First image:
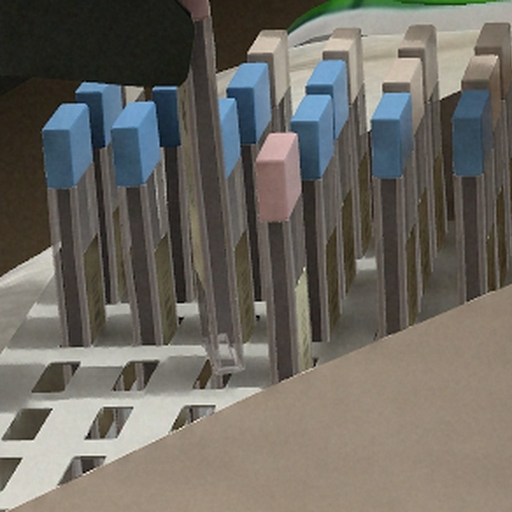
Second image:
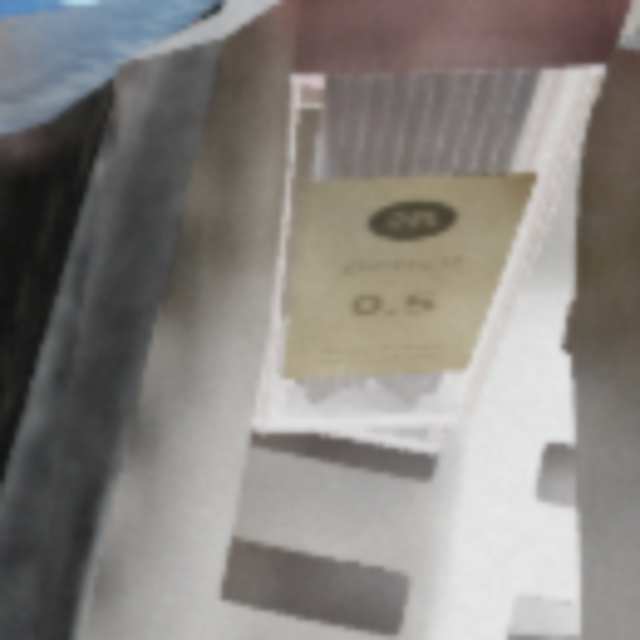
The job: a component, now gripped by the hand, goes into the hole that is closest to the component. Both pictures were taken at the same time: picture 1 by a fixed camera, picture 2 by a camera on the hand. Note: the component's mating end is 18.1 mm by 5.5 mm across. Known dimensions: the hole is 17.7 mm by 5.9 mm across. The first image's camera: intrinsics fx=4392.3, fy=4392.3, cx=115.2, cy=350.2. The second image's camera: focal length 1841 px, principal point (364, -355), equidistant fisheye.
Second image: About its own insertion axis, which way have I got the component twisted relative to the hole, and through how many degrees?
Counterclockwise, through 16 degrees.

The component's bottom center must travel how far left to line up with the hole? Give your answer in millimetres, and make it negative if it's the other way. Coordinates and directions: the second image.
1.8

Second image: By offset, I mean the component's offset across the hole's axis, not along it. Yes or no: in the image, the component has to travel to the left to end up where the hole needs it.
Yes

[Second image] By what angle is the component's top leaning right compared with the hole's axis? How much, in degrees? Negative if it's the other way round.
3

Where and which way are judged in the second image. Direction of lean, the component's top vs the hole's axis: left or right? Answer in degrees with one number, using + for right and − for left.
3

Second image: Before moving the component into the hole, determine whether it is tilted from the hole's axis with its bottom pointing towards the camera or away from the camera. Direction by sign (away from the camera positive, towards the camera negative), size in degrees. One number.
1

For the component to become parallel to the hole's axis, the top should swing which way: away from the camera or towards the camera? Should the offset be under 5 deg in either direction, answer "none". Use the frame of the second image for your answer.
none

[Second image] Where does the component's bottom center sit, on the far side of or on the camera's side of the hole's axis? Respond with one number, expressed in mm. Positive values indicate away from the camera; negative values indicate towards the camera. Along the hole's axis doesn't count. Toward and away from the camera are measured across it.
1.5
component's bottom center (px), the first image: (223, 356)
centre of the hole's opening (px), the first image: (215, 374)
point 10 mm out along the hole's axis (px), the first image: (211, 318)
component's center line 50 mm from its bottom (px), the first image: (196, 78)
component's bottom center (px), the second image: (359, 402)
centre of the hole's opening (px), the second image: (337, 432)
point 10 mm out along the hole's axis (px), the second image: (337, 392)
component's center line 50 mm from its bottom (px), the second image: (418, 137)
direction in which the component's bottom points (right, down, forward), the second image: [-0.07, 0.67, 0.74]
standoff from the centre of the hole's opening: 3.6 mm
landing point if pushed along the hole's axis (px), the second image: (359, 416)
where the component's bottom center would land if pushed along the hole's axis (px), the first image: (224, 376)

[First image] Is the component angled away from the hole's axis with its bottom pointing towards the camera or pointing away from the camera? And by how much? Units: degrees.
away, 3 deg

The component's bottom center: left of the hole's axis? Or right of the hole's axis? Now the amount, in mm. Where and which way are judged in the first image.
right, 1.6 mm

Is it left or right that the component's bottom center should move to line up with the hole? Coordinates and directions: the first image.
left
